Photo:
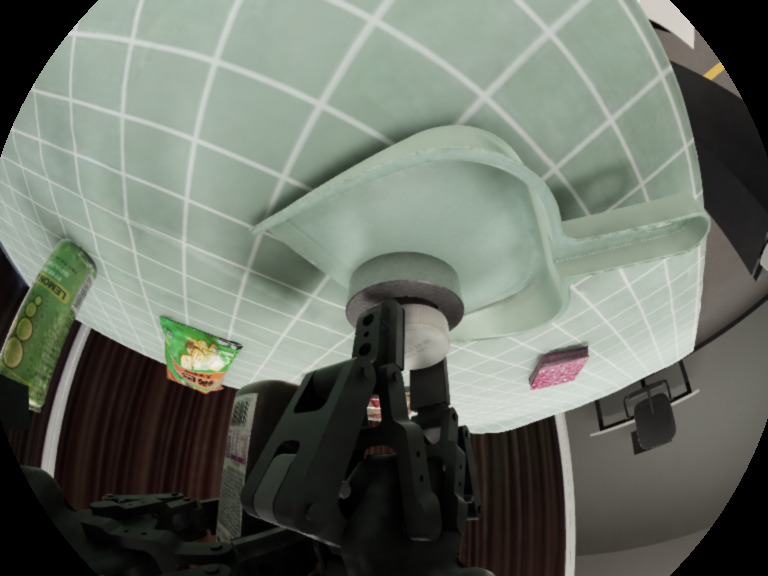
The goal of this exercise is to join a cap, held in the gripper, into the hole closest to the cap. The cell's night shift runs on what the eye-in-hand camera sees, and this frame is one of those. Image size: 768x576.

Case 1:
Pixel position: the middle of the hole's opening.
(405, 317)

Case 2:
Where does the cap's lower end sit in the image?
(411, 328)

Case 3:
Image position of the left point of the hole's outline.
(368, 318)

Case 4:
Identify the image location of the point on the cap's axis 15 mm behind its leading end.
(411, 350)

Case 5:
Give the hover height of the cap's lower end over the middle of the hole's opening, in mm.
7.2 mm

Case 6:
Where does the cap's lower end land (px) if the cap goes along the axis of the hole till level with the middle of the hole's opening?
(411, 317)

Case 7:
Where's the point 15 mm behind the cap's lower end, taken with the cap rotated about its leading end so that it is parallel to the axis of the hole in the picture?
(411, 352)

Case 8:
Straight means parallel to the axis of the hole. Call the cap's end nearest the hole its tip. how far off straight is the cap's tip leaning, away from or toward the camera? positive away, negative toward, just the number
+9°

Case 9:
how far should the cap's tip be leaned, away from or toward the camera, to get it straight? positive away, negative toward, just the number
-9°

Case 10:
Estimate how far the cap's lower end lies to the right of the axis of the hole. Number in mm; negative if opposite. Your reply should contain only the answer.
+3.5

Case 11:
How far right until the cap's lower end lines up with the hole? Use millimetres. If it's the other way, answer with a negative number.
-3.5
